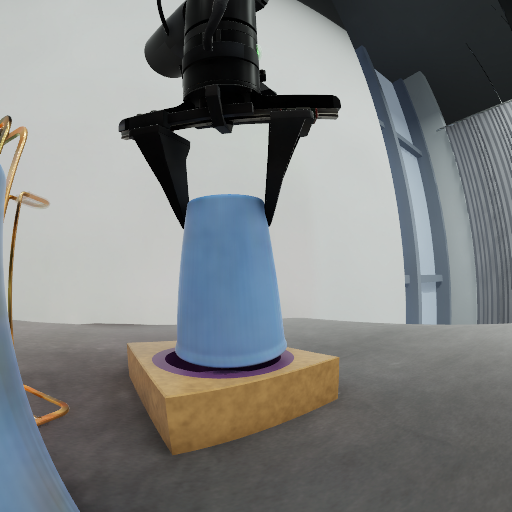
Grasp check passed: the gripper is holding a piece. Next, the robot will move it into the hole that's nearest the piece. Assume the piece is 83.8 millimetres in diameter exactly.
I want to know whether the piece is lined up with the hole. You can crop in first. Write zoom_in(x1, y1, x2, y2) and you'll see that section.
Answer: zoom_in(110, 100, 380, 370)
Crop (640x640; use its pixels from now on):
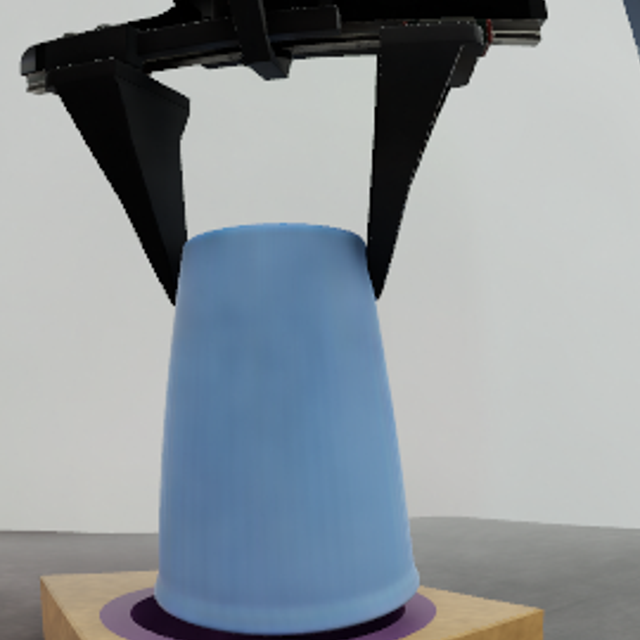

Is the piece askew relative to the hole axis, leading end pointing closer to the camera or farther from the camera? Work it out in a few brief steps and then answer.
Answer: If it were straight, the piece would be seen about 78° from end-on
It's seen about 70° from end-on
Its upper end leans 78 - 70 = 8° closer to the camera, so its leading end points farther from the camera
Final answer: farther

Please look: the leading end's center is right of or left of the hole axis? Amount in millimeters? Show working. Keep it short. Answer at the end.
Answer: Leading end at (286, 584), hole at (267, 608)
Gap along the axis ≈ 7.9 mm
Pushed straight in, it lands at (287, 607)
Its miss has a component of 19.7 px right
Scale that way ≈ 3.13 px/mm
Offset = 19.7 / 3.13 = 6.3 mm
Final answer: 6.3 mm right

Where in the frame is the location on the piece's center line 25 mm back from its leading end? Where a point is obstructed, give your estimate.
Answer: (282, 508)

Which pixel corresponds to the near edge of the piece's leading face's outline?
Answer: (291, 637)

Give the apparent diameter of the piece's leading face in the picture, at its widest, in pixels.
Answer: 265

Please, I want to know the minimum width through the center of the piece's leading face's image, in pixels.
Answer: 90

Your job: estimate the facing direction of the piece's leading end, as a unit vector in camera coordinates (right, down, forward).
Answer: [0.03, 1.00, 0.00]

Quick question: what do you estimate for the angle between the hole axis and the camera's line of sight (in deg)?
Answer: 76

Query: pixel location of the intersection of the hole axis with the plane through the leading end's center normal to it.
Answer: (266, 584)

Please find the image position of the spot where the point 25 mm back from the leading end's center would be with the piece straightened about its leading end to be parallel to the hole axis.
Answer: (285, 506)

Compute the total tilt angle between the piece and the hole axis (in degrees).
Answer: 8
